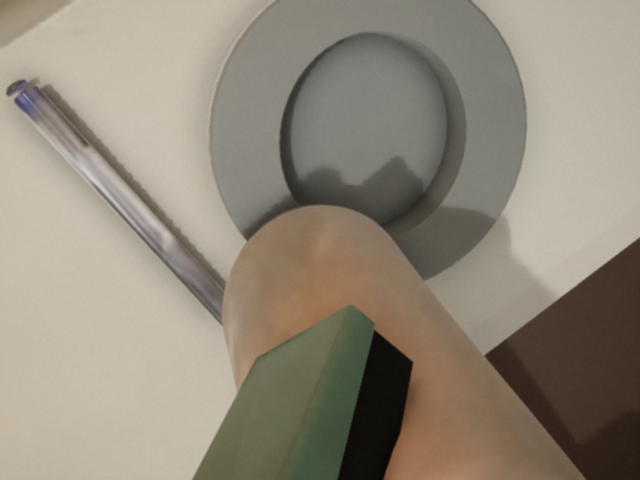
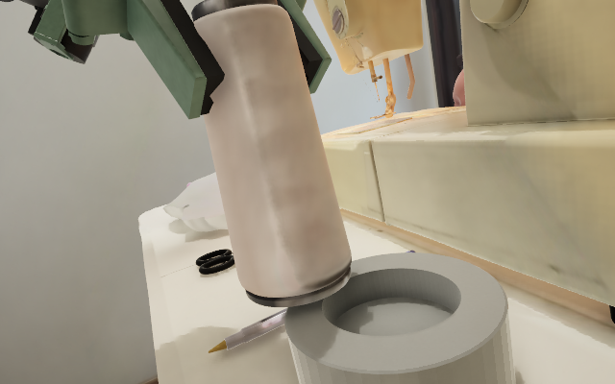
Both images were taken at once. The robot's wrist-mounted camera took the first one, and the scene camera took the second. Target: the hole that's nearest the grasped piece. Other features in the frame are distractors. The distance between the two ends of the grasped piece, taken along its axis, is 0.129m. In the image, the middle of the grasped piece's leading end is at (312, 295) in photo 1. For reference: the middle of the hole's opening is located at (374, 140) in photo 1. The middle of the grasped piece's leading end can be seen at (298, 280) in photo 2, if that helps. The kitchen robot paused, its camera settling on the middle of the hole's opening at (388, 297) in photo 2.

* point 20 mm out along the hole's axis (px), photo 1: (395, 150)
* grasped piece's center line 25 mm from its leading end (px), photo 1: (329, 329)
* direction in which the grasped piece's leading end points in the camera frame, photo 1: [-0.18, -0.26, 0.95]
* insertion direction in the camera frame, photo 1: [-0.18, -0.26, 0.95]
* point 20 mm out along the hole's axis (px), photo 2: (380, 253)
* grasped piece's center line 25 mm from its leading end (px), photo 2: (287, 233)
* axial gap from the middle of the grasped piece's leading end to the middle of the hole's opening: 2.8 mm
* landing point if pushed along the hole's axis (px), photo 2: (299, 285)
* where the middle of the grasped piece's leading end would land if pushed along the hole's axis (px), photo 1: (311, 292)
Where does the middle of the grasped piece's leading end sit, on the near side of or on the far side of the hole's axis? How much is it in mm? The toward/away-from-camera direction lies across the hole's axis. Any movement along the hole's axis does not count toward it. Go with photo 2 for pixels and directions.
26.4 mm to the far side
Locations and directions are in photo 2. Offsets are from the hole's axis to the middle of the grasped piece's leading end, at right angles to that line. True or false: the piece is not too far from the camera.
False
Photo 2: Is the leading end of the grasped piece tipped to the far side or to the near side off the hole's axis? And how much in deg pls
0°
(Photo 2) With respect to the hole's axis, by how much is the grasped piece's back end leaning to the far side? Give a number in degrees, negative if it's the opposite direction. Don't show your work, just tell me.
0
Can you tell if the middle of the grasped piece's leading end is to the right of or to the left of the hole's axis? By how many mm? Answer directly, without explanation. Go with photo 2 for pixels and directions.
38.5 mm left
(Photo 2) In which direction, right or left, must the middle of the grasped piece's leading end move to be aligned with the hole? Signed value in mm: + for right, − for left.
38.5
